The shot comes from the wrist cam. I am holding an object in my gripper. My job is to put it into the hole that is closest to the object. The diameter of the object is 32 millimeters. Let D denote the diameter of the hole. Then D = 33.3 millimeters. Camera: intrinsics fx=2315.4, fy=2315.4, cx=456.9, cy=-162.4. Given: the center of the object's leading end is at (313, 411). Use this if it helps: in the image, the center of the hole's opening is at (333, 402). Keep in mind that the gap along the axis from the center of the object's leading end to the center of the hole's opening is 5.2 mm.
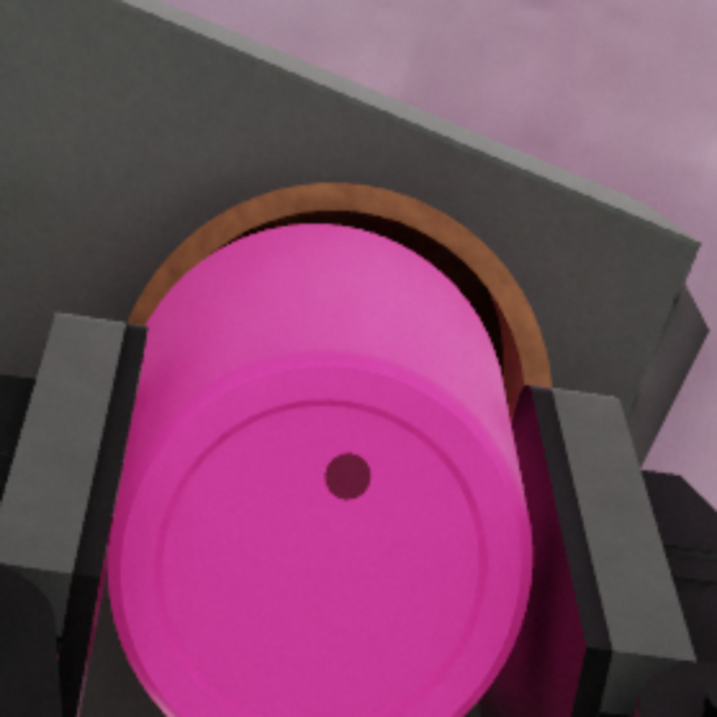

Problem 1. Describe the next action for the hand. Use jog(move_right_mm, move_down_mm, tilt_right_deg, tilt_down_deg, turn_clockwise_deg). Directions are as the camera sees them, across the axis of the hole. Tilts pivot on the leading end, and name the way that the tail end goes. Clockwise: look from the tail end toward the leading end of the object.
jog(1.7, 0.2, -2, -2, 0)
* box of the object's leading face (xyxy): [122, 222, 502, 601]
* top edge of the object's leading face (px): (314, 220)
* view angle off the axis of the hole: 10 deg
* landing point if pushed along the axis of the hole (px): (313, 400)
